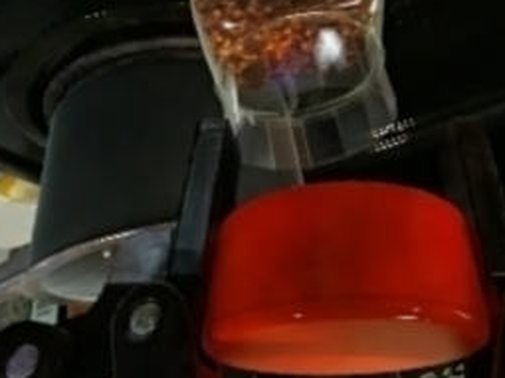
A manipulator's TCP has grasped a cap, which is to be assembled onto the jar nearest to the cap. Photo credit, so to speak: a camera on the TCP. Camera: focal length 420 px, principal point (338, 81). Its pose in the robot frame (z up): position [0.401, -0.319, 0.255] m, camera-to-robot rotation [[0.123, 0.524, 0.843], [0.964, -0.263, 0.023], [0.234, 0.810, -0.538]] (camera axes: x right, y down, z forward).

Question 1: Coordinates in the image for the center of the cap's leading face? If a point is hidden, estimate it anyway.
(342, 241)

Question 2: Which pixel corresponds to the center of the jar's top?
(316, 132)

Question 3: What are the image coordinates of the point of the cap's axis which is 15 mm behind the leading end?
(344, 312)

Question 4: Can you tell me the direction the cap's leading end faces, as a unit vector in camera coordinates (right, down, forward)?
[-0.03, -0.74, 0.67]

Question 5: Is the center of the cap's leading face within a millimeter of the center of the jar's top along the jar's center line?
no

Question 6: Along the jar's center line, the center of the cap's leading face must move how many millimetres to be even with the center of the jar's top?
33 mm

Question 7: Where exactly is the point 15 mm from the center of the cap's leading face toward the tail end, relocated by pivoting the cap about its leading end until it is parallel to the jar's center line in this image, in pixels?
(359, 312)

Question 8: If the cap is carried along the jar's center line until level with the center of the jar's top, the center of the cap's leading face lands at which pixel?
(313, 119)

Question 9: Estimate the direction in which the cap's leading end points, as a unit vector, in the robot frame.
[0.18, 0.18, -0.97]

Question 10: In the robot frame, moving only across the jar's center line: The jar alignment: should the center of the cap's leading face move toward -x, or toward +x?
+x

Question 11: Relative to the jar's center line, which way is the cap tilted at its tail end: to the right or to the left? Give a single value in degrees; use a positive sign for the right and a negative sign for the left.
-11

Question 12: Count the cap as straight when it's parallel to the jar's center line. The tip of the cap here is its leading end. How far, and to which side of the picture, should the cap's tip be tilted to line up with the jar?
11° to the left

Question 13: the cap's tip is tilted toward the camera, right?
no

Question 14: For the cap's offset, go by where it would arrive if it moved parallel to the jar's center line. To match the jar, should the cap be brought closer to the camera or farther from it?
Farther

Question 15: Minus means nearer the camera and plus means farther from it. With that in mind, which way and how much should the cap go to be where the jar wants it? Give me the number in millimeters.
+8 mm

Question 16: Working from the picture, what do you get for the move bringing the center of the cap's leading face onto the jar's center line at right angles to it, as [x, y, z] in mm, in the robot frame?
[8.3, -0.8, 0.0]
